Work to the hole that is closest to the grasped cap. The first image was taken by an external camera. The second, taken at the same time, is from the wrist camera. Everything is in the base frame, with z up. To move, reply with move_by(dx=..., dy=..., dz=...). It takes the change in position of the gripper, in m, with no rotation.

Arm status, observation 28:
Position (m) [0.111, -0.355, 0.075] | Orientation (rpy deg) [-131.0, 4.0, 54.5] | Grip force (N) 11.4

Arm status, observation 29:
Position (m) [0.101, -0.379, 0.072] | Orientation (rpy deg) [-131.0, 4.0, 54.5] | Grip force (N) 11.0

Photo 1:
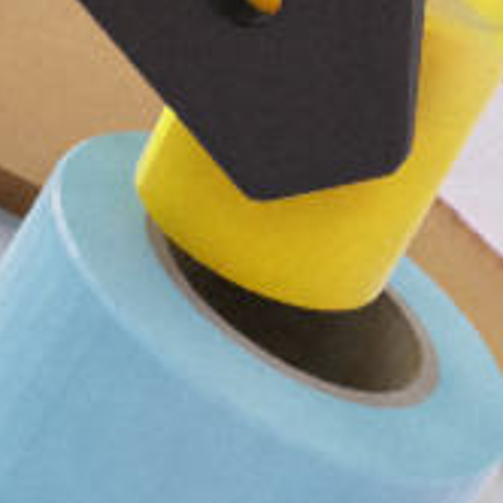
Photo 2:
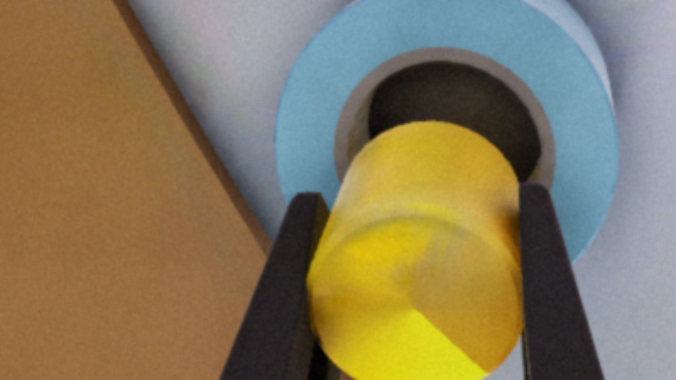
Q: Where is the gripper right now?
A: [0.101, -0.379, 0.072]
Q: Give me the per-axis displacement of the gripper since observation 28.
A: [-0.010, -0.024, -0.003]
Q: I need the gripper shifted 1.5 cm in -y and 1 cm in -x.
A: move_by(dx=-0.010, dy=-0.015, dz=0.000)
